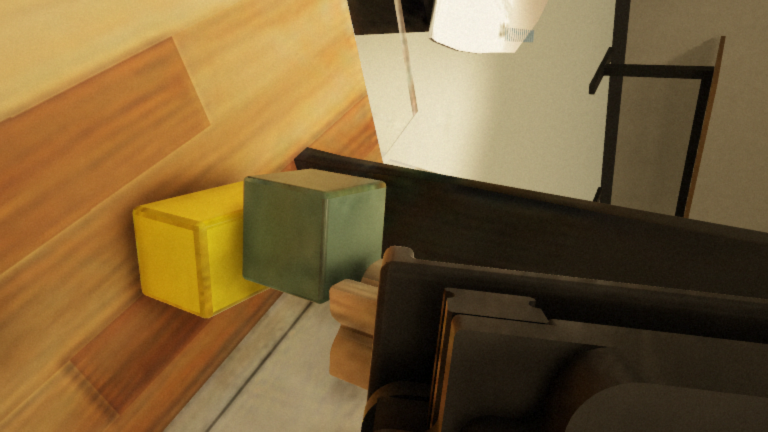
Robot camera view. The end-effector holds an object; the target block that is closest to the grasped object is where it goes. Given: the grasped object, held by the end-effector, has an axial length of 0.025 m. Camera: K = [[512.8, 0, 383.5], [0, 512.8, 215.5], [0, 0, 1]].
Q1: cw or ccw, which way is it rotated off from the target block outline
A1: ccw
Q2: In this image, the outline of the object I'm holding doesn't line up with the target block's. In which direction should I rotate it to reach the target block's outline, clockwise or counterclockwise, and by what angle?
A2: Clockwise, 5°.
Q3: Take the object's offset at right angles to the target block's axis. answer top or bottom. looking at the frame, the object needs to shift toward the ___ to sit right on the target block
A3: top
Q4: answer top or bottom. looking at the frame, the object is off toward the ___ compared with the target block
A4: bottom
